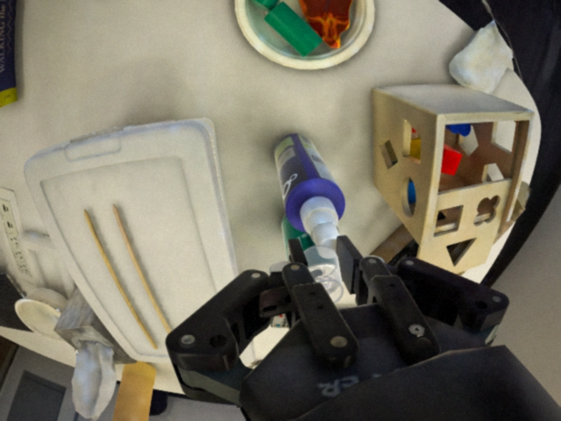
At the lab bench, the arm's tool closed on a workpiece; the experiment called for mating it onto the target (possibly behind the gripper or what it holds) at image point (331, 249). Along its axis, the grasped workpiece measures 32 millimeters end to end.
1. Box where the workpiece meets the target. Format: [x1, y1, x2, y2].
[250, 210, 370, 330]
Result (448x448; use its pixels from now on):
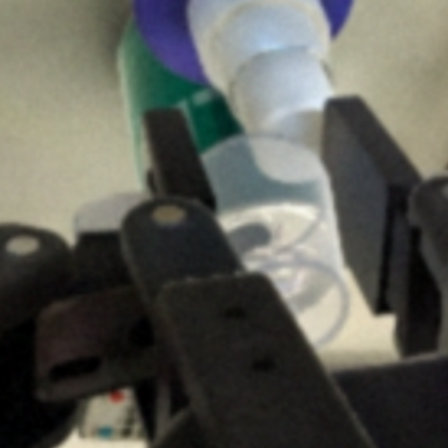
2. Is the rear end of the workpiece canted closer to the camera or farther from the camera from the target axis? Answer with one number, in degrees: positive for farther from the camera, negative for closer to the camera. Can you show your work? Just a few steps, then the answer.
Leading end at [254, 197]
20 mm back along its center line: [274, 267]
If it were straight, that would be at [278, 284]
The difference has a component of 15.6 px closer to the camera
At about 4.2 px/mm, that's 15.6 / 4.2 = 3.7 mm
Its rear end leans asin(3.7 / 20) = 11° that way, so its leading end points farther from the camera
Answer: -11
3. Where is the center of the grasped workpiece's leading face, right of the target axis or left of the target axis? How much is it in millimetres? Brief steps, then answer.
Leading end at [254, 197], target at [302, 148]
Gap along the axis ≈ 10.7 mm
Pushed straight on, it lands at [242, 156]
Its miss has a component of 59.8 px left
Scale that way ≈ 5.64 px/mm
Offset = 59.8 / 5.64 = 10.6 mm
Answer: left, 10.6 mm
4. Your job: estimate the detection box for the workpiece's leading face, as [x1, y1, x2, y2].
[178, 130, 328, 259]
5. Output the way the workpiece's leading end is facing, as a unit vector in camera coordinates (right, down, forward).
[-0.03, -0.37, 0.93]
